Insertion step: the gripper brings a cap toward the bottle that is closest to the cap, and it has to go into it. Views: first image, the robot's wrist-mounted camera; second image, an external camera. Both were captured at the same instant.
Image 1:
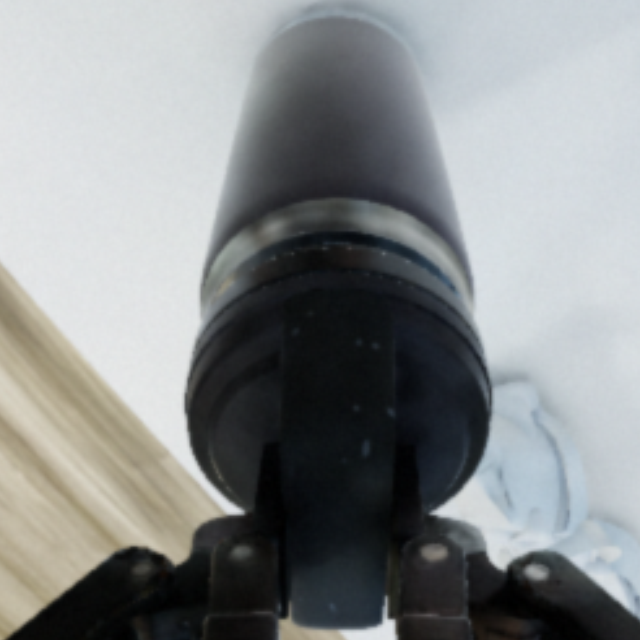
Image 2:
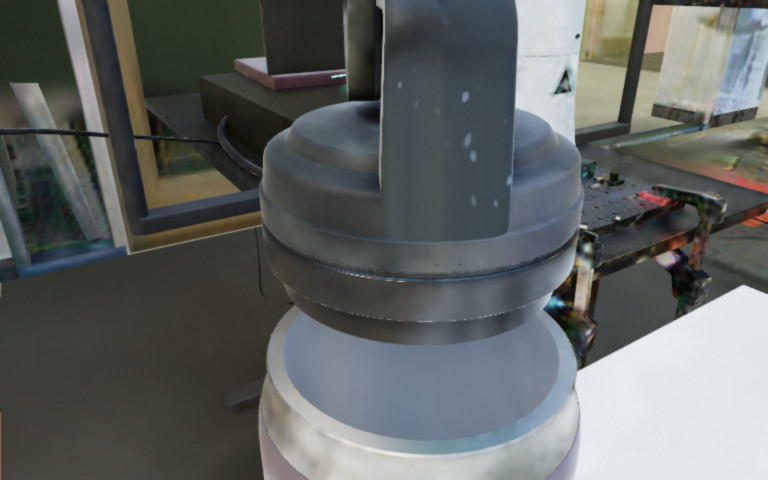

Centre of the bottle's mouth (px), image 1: (337, 346)
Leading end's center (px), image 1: (338, 354)
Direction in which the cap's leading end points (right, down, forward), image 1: [0.05, -0.65, 0.75]
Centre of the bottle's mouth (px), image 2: (419, 339)
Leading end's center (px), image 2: (416, 266)
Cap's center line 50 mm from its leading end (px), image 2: (421, 70)
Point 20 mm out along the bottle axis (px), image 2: (421, 271)
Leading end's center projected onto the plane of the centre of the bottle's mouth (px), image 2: (415, 318)
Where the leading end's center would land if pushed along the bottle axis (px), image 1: (338, 319)
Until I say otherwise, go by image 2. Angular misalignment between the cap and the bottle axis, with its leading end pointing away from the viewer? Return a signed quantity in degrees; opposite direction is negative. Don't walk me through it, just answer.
0
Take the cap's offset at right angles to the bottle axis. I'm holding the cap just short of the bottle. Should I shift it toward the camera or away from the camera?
I should shift it toward the camera.
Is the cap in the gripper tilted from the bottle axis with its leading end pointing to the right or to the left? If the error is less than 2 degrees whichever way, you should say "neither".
neither
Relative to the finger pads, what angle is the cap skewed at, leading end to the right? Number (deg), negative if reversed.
0
